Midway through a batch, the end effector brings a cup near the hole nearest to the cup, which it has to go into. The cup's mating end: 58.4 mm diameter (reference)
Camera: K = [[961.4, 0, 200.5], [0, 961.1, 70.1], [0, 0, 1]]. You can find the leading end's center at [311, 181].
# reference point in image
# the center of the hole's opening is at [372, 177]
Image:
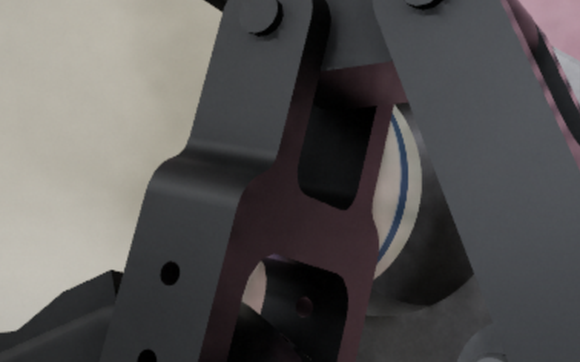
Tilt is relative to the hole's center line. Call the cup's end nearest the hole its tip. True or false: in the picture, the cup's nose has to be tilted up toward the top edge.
True

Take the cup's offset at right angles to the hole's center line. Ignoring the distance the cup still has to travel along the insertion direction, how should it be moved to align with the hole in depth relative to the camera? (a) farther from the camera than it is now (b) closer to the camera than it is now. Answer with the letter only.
b

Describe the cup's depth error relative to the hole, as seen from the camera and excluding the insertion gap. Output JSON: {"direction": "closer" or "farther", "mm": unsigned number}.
{"direction": "farther", "mm": 13.4}
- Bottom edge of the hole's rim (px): [359, 314]
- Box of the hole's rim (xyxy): [254, 45, 508, 315]
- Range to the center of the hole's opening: 21.6 cm
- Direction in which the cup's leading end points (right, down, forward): [0.53, 0.18, 0.83]
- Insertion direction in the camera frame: [0.53, 0.14, 0.84]
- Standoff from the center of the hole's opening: 2.4 mm
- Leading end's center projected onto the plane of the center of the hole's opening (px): [315, 182]
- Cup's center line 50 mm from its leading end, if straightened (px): [192, 169]
